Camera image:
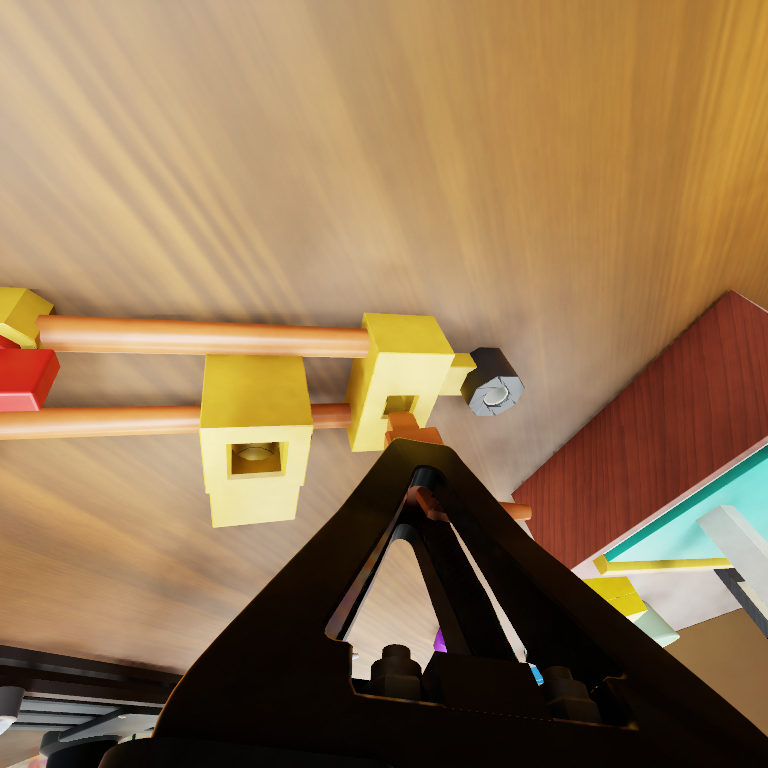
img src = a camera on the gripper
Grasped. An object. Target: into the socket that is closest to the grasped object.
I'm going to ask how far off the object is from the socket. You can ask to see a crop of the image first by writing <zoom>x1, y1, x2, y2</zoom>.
<zoom>350, 380, 450, 480</zoom>
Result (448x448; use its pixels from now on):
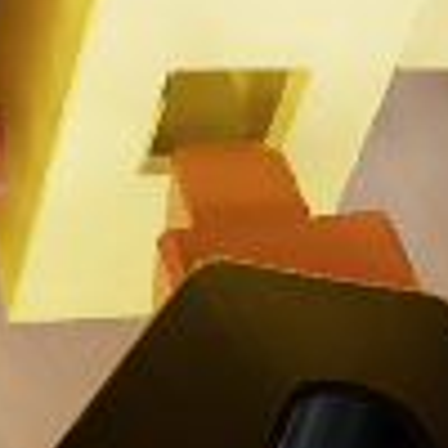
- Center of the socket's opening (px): (222, 122)
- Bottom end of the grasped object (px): (212, 172)
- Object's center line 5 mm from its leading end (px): (230, 219)
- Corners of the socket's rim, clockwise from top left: (174, 75), (303, 73), (268, 166), (144, 170)
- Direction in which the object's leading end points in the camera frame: [-0.21, -0.56, 0.80]
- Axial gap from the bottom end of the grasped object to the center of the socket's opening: 4.1 mm
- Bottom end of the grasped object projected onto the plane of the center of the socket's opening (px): (198, 130)
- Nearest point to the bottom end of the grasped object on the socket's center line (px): (238, 164)

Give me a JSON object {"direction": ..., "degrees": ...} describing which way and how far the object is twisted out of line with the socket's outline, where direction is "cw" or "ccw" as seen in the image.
{"direction": "ccw", "degrees": 7}

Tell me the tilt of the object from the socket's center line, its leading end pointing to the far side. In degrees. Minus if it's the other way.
9

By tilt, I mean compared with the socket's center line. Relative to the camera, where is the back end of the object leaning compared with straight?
Toward the camera
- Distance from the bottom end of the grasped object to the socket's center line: 1.9 mm
